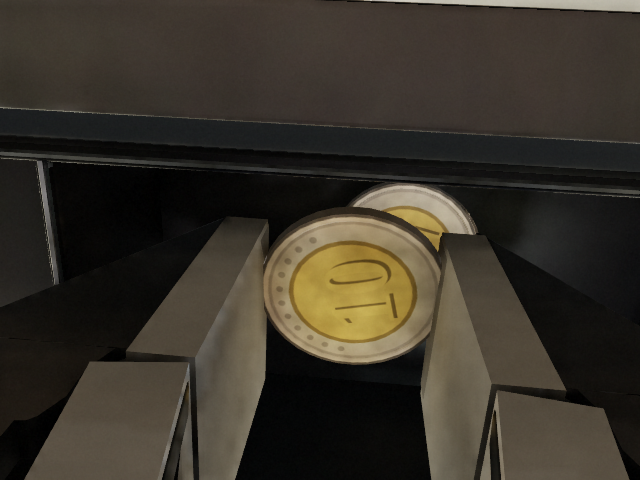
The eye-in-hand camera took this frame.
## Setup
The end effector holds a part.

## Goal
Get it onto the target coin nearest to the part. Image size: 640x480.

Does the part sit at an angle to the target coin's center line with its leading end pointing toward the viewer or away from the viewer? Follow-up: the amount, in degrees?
toward, 11°
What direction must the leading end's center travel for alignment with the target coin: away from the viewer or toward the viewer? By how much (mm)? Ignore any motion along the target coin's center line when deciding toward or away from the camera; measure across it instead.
away, 4.3 mm
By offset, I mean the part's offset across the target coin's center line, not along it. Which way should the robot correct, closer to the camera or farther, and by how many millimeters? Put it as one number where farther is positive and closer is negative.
+4.3 mm
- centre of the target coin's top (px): (402, 253)
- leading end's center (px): (352, 287)
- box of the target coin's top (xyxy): [330, 183, 477, 317]
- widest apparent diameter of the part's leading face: 184 px
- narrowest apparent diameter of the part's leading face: 148 px
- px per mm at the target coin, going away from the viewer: 5.0
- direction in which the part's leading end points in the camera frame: [0.09, -0.53, 0.84]
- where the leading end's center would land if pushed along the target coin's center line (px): (357, 233)
